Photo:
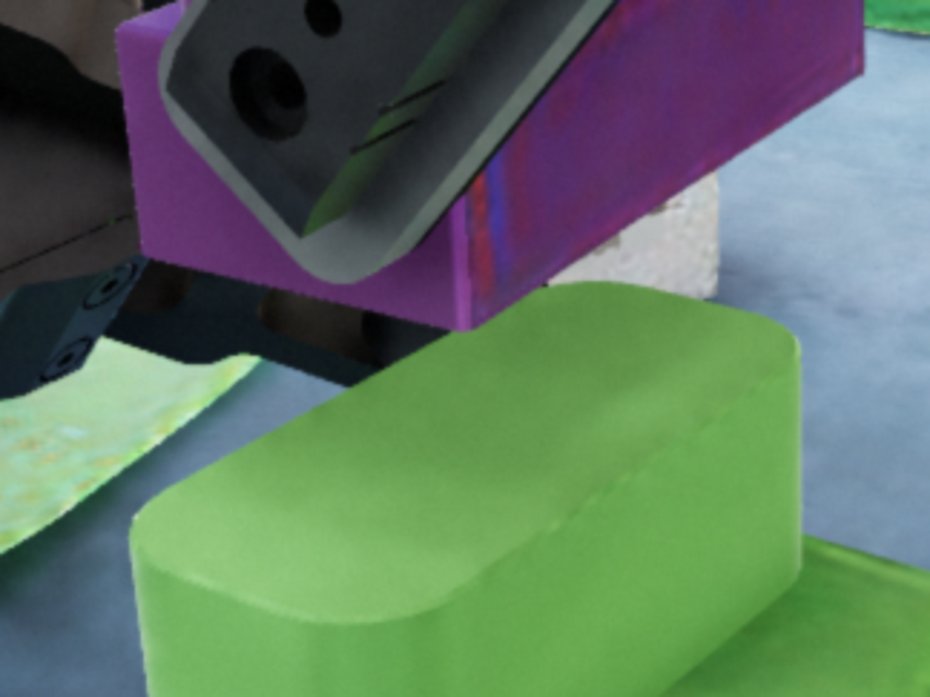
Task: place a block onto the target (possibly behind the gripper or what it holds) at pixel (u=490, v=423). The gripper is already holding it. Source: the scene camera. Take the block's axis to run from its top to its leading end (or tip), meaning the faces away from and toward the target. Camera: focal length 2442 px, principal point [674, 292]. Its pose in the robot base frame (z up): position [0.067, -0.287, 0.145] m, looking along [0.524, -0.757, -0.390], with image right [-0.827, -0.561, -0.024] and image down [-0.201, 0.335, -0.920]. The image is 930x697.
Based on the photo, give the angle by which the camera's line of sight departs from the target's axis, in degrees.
64.1
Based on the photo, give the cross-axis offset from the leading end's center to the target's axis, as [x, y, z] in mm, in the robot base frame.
[-9.3, 18.8, 0.0]
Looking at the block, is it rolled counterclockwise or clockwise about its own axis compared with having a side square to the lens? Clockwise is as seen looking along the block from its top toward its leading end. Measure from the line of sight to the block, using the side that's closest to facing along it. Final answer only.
Clockwise
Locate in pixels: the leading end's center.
[532, 164]
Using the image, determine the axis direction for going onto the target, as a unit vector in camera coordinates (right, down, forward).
[0.02, 0.92, 0.39]
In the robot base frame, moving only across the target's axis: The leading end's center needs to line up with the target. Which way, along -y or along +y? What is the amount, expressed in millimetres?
18.8 mm +y
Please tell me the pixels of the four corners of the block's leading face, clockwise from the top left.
[135, 262], [577, 35], [867, 81], [470, 340]
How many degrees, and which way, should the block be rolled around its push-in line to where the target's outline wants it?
3.6° clockwise.
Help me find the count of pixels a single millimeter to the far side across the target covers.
5.5
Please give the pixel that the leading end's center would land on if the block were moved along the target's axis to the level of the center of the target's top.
[539, 318]
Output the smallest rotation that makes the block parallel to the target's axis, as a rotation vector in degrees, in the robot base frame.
[1, 0, 0]
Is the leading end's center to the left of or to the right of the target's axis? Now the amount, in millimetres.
4.6 mm right
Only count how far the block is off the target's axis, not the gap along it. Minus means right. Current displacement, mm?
-4.6 mm
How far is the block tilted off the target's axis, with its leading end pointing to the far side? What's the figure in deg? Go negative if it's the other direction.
0.6
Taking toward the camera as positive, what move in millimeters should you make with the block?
20.5 mm
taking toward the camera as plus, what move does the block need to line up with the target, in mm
+20.5 mm
